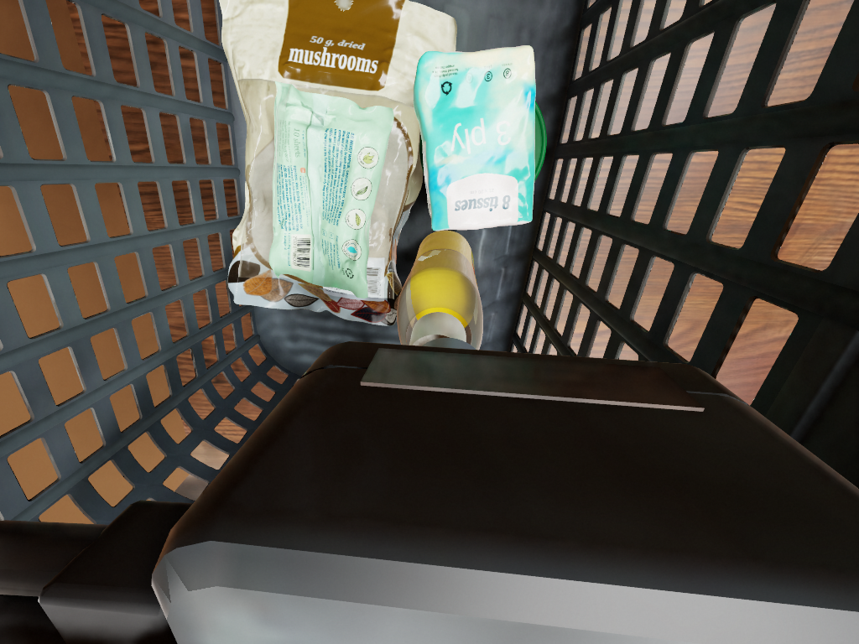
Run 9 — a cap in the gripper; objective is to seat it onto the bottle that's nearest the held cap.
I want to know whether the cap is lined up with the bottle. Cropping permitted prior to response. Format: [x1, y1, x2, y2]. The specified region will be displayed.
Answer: [410, 300, 550, 440]
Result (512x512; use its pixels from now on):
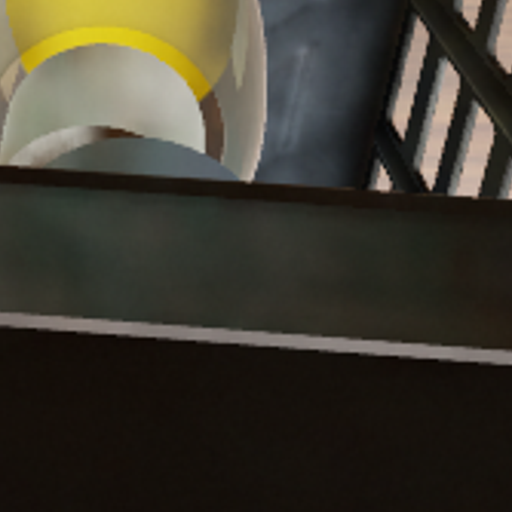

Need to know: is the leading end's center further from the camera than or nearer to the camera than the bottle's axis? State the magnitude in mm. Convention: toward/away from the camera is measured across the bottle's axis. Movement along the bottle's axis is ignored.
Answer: 2.0 mm further

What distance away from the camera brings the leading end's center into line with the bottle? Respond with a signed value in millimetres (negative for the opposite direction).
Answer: -2.0

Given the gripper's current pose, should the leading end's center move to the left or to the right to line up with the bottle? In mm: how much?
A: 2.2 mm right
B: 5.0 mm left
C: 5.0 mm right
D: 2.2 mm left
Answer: B

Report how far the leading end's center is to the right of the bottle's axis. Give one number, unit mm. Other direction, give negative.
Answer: 5.0

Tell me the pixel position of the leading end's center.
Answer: (134, 260)

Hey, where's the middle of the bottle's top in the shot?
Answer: (94, 228)

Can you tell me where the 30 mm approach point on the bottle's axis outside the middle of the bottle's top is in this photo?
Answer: (79, 383)

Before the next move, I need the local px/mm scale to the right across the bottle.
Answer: 8.4

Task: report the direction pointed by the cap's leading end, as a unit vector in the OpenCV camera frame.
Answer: [0.06, -0.40, 0.91]

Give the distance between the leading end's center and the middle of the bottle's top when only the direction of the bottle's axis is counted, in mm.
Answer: 3.2

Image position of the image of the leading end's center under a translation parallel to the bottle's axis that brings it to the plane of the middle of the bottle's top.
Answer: (135, 246)
